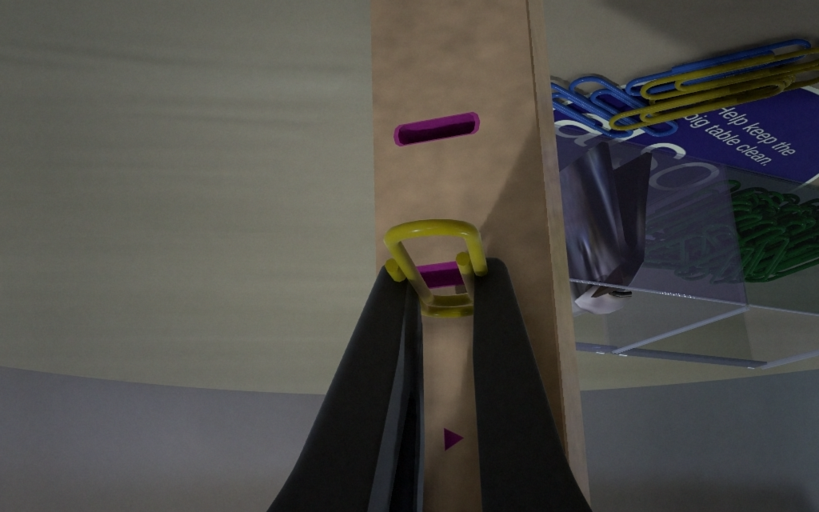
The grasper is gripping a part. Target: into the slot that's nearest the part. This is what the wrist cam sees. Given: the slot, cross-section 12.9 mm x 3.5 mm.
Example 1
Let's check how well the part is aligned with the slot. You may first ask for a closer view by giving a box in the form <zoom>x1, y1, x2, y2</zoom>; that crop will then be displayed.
<zoom>250, 120, 560, 430</zoom>
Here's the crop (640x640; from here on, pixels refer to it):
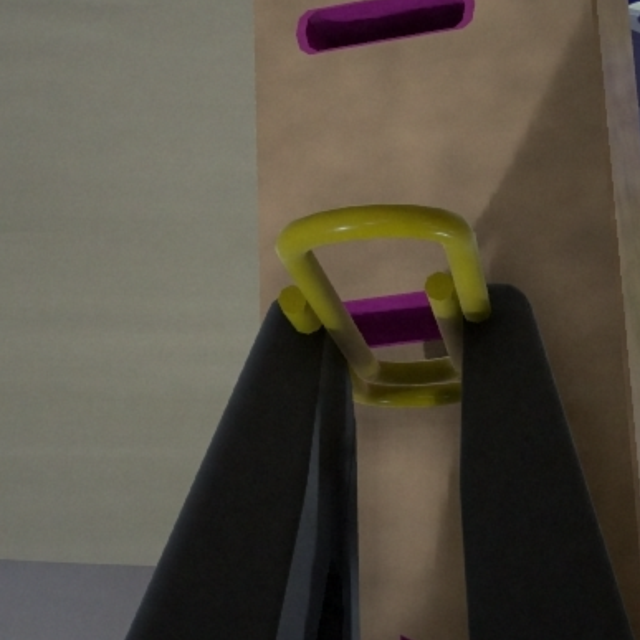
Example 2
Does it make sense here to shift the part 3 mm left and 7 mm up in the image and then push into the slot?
Not yet. Tilt the part's rear end 10 degrees left and 6 degrees up in the image, pivoting on its leading end. Then make that move, and push it straight in.
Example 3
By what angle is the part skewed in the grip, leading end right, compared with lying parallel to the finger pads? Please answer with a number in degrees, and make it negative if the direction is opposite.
0
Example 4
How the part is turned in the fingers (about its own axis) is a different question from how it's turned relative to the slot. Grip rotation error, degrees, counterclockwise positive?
+2°
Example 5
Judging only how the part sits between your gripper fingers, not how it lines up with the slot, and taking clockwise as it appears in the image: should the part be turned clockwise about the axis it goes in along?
Yes
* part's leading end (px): (430, 396)
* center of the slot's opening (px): (398, 319)
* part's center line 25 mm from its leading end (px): (398, 329)
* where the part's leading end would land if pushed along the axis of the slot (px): (437, 403)
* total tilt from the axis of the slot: 12 degrees
